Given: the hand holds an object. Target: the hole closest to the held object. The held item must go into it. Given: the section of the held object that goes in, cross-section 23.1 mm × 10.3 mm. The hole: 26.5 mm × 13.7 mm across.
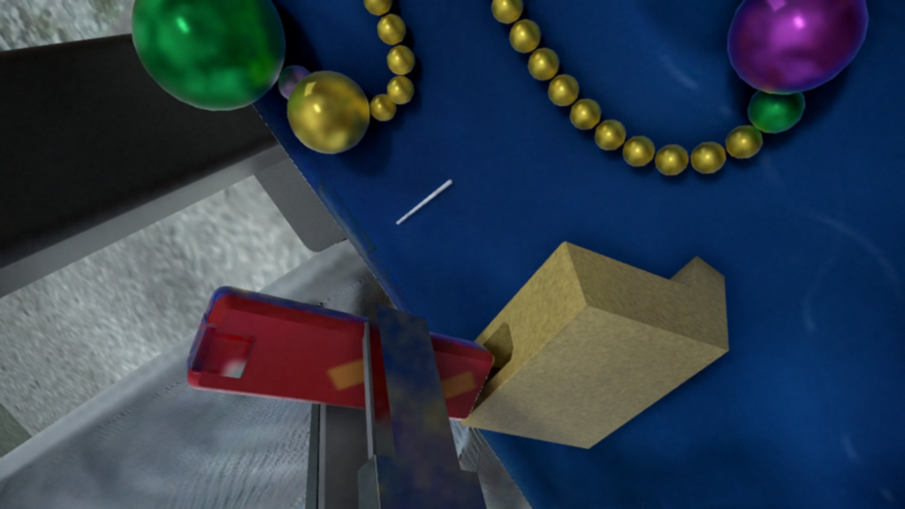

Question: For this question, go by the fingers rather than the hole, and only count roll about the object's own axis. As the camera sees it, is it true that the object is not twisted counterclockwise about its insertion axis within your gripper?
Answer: No
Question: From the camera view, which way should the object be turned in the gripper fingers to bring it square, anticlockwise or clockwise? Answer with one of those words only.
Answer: clockwise
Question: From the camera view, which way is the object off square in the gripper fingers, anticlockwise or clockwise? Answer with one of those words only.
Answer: anticlockwise
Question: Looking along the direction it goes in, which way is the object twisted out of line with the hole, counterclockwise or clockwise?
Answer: It's twisted 30° counterclockwise out of line.
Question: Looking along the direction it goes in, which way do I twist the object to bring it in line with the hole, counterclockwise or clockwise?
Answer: Twist it 30° clockwise.
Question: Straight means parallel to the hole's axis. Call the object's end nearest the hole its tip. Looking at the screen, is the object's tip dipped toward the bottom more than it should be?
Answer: No
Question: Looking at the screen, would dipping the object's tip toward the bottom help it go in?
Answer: Yes
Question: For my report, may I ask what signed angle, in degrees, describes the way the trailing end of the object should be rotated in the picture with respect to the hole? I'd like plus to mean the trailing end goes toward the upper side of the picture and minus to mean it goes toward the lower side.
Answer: +2°
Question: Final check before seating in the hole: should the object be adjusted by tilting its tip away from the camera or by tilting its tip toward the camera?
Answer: It should be adjusted by tilting its tip 11° toward the camera.
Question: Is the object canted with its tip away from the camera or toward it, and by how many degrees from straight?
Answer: Tip away from the camera, 11°
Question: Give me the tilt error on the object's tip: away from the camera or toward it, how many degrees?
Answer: Away from the camera, 11°
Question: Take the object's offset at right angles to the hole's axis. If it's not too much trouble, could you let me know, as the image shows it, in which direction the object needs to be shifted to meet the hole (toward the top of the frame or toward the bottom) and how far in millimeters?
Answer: Toward the top of the frame, 7.4 mm
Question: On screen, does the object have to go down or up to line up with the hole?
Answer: Up
